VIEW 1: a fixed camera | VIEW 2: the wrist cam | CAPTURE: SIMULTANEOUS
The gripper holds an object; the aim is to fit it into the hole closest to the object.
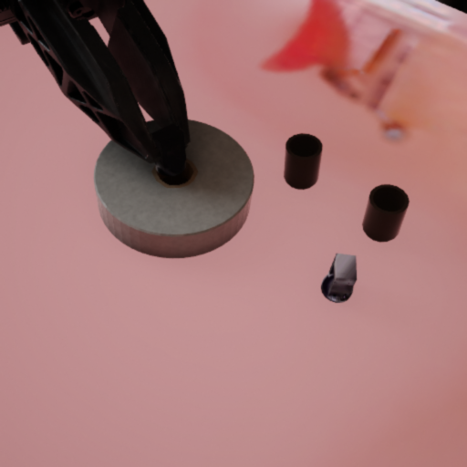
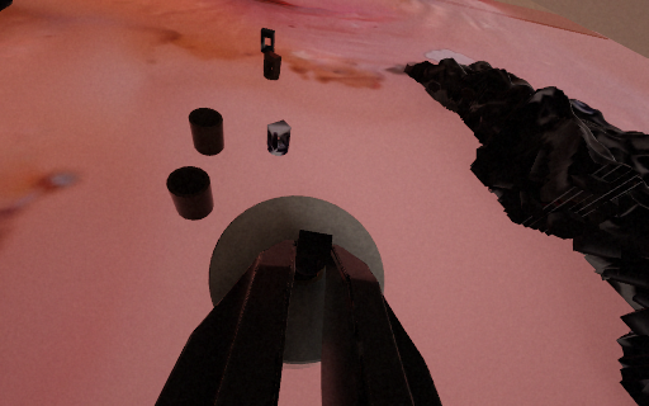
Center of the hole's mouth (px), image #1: (175, 171)
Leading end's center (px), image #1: (171, 167)
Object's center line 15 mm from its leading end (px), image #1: (166, 135)
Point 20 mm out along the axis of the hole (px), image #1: (175, 133)
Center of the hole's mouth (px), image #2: (302, 262)
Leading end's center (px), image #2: (308, 259)
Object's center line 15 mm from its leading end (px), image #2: (314, 244)
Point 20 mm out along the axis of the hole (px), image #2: (310, 233)
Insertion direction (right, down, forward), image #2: [-0.18, 0.60, 0.78]
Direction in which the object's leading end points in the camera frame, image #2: [-0.18, 0.49, 0.86]
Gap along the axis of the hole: 0.3 cm
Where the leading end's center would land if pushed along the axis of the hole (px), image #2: (306, 263)
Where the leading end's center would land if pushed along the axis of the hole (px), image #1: (171, 173)
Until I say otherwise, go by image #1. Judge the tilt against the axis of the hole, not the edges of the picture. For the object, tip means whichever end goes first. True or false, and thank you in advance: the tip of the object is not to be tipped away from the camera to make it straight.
False
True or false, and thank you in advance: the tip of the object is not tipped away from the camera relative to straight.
True
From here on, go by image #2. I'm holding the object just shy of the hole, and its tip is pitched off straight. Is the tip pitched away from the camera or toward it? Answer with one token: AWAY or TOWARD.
AWAY
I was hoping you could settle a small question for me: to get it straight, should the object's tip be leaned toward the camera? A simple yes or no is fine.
Yes
